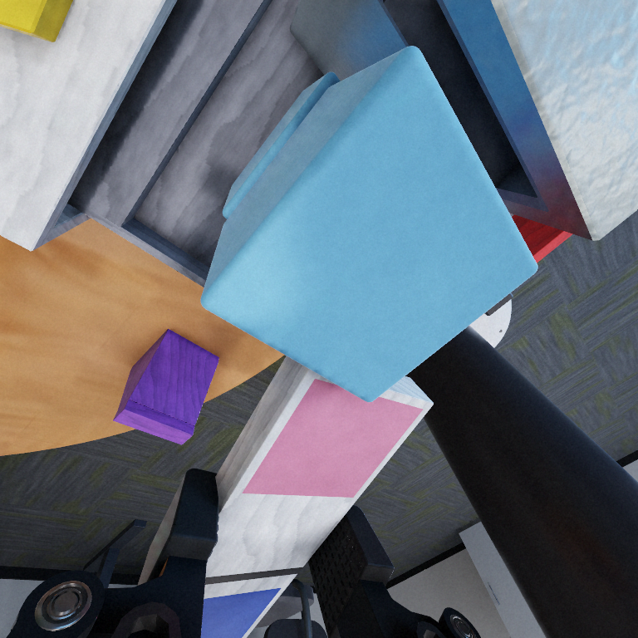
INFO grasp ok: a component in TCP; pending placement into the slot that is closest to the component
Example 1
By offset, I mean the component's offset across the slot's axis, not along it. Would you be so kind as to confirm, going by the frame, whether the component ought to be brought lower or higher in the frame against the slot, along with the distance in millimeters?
Higher, 20 mm
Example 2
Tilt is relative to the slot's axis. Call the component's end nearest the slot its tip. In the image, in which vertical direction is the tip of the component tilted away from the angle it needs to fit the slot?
Up
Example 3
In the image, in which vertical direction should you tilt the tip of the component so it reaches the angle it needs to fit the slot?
Down
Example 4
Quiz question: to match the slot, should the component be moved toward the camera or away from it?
Toward it
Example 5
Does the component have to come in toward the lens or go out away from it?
in
